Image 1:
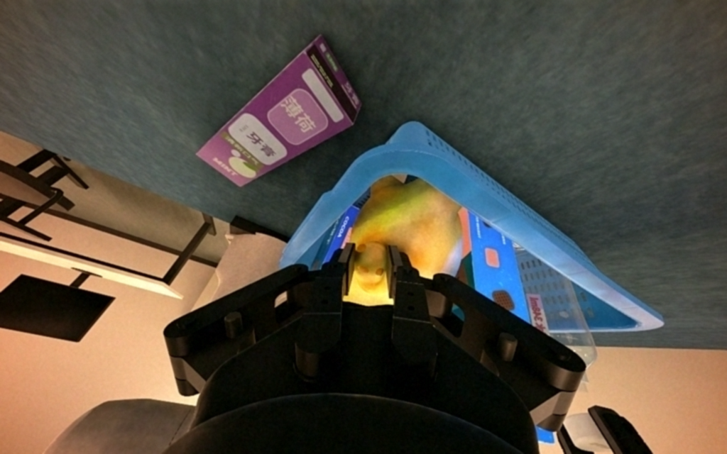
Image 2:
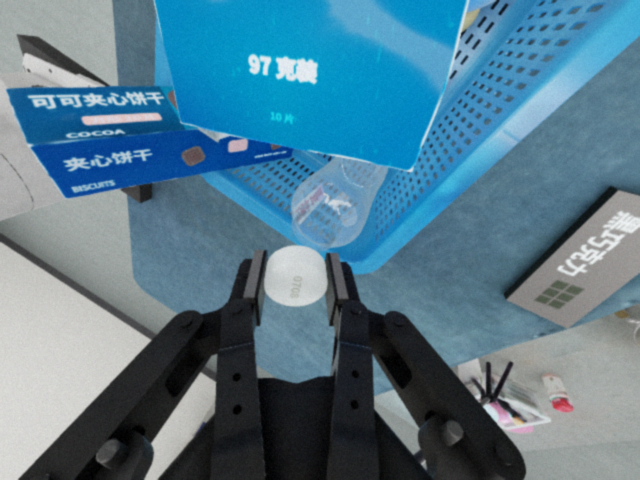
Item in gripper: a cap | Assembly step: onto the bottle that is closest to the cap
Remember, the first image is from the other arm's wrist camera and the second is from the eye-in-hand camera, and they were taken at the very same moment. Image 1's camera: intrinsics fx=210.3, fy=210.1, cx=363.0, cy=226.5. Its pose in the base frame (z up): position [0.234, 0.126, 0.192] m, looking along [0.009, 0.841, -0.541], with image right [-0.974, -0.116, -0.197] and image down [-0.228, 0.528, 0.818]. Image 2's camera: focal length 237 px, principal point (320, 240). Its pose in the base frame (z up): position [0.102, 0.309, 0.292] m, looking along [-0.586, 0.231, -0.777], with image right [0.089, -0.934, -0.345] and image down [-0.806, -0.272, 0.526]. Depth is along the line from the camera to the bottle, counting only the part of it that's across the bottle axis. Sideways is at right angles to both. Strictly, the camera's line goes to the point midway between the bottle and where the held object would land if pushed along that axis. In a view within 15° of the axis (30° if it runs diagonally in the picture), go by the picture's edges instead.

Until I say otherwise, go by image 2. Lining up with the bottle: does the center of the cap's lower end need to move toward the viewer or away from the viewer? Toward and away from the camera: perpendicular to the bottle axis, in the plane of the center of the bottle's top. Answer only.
Toward

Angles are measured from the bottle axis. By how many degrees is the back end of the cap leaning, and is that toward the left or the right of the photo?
22°, toward the right.

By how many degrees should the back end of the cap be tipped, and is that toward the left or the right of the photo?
22°, toward the left.
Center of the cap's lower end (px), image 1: (586, 420)
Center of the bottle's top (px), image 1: (566, 389)
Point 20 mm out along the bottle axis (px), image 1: (574, 416)
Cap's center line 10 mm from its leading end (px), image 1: (595, 435)
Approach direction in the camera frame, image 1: [0.20, -0.82, 0.54]
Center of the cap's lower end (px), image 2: (296, 267)
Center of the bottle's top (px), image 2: (309, 236)
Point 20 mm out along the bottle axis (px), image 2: (297, 253)
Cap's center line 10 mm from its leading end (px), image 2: (296, 279)
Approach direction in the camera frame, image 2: [0.35, -0.53, 0.78]
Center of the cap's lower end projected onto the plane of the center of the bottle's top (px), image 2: (309, 248)
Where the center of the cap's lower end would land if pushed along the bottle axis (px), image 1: (577, 391)

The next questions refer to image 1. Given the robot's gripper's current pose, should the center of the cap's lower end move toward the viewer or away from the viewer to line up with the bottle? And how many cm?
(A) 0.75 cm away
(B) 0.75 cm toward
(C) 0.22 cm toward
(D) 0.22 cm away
B
